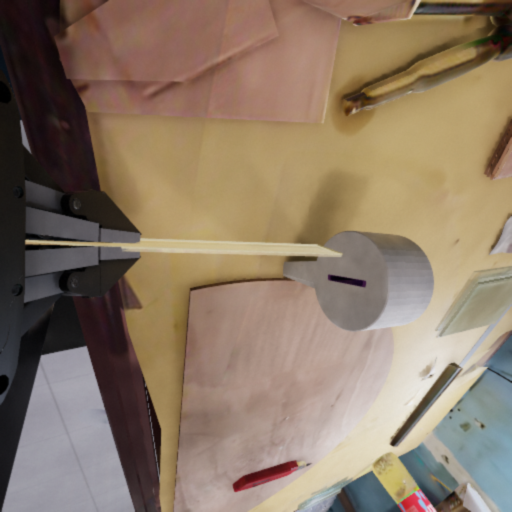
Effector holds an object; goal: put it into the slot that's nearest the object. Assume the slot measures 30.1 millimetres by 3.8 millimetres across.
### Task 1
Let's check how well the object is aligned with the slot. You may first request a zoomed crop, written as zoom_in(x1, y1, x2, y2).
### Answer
zoom_in(140, 160, 360, 380)
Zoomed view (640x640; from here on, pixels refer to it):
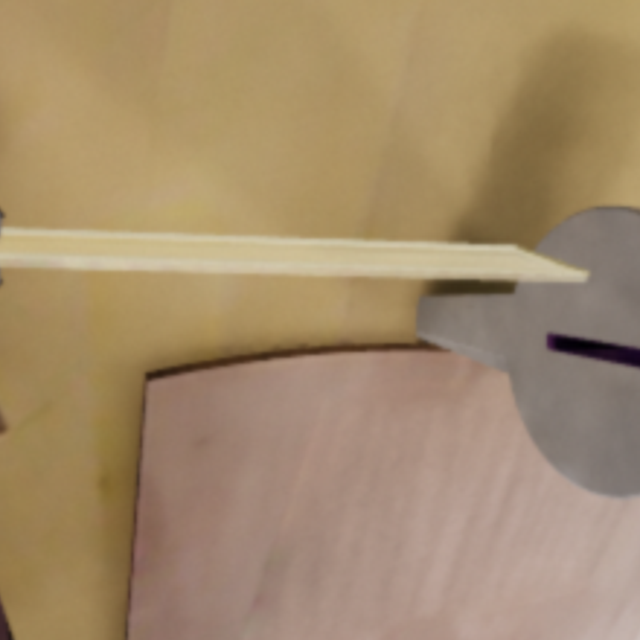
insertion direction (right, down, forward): [0.89, 0.03, 0.46]
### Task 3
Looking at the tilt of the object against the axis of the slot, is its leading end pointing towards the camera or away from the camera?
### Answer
towards
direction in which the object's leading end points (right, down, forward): [0.96, 0.02, 0.28]
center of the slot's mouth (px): [597, 350]
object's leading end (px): [555, 262]
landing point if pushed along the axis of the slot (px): [598, 264]
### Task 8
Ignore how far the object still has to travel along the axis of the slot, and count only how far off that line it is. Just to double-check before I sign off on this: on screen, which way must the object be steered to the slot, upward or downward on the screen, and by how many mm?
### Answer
Downward, 20 mm
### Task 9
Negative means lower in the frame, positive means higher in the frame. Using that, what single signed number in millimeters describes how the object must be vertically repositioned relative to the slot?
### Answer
-20 mm
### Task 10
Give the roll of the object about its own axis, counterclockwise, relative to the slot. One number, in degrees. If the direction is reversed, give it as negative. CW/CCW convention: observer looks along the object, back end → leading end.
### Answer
-9.7
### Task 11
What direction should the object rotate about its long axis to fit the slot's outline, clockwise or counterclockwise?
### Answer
counterclockwise
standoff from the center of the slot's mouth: 13 mm
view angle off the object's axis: 58.6 deg
